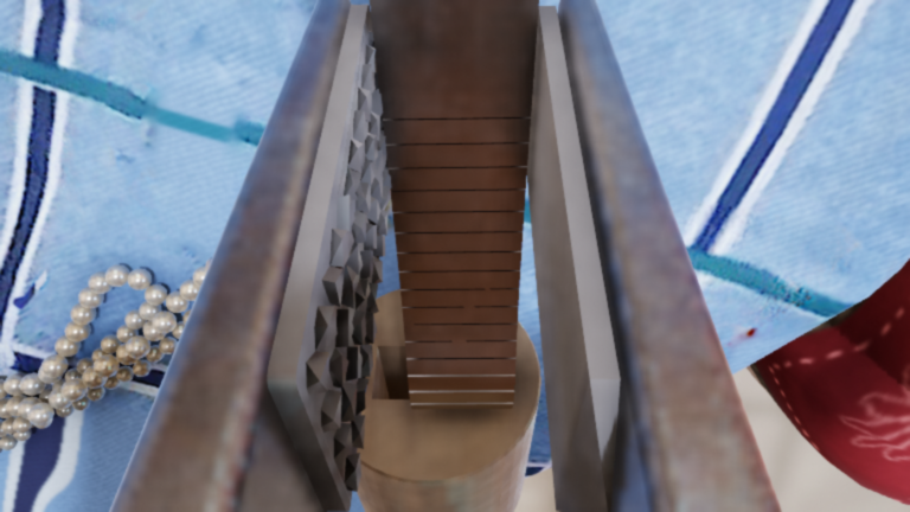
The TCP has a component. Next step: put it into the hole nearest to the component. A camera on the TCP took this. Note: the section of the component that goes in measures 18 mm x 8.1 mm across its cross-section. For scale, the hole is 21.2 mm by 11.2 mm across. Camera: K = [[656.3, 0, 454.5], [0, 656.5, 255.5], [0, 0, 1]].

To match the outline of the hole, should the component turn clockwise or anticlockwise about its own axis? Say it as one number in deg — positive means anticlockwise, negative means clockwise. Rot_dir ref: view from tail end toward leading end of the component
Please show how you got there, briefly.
Across its leading end, its midline runs from (412, 403) to (511, 402)
Matched to the hole, that would run from (413, 402) to (511, 403)
So it's rolled about 1° anticlockwise
Answer: -1

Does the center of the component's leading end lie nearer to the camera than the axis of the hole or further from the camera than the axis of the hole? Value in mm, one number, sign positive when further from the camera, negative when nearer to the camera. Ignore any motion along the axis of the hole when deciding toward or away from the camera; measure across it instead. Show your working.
Leading end at (462, 403), hole at (430, 372)
Gap along the axis ≈ 0.1 mm
Pushed straight in, it lands at (462, 403)
Its miss has a component of 33.1 px nearer to the camera
Scale that way ≈ 4.91 px/mm
Offset = 33.1 / 4.91 = 6.7 mm
Answer: -6.7

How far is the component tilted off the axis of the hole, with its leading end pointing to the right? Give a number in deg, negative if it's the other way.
-1

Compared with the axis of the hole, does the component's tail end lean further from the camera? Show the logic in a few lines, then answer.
Leading end at (462, 403)
50 mm back along its center line: (457, 166)
If it were straight, that would be at (457, 226)
The difference has a component of 66.5 px further from the camera
At about 5.71 px/mm, that's 66.5 / 5.71 = 11.6 mm
Its tail end leans asin(11.6 / 50) = 13° that way, so its leading end points nearer to the camera
Answer: Yes

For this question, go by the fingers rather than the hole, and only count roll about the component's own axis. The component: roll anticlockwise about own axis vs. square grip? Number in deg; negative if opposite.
1
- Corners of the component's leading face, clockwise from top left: (413, 393), (510, 392), (512, 412), (412, 413)
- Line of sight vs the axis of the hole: 28°
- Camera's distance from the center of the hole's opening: 12.6 cm
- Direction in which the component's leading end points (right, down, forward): [0.02, 0.78, 0.63]
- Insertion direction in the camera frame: [0.02, 0.61, 0.79]
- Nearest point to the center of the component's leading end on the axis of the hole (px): (430, 372)
